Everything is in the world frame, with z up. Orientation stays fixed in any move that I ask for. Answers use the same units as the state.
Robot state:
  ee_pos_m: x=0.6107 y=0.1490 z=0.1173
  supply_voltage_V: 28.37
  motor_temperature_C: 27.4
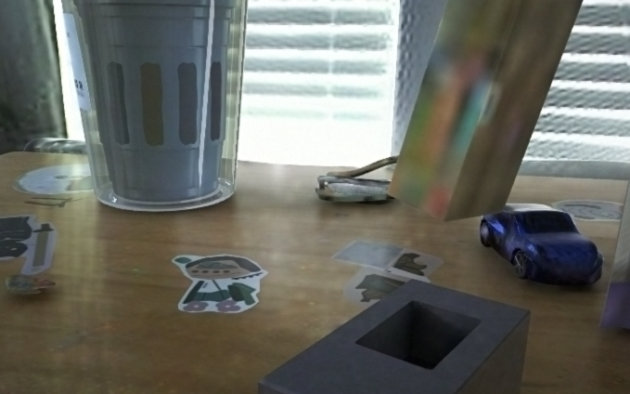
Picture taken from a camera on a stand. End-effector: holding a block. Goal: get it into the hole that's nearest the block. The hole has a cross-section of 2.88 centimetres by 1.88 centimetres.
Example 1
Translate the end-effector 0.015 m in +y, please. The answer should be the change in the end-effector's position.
x=0.0000 y=0.0150 z=0.0000
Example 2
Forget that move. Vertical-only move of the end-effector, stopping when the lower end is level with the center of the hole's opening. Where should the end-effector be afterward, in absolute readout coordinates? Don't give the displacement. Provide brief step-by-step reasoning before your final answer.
Now at x=0.6107 y=0.1490 z=0.1173
Move by x=0.0000 y=0.0000 z=-0.0308
x: 0.6107 + 0.0000 = 0.6107
y: 0.1490 + 0.0000 = 0.1490
z: 0.1173 - 0.0308 = 0.0865
=> x=0.6107 y=0.1490 z=0.0865
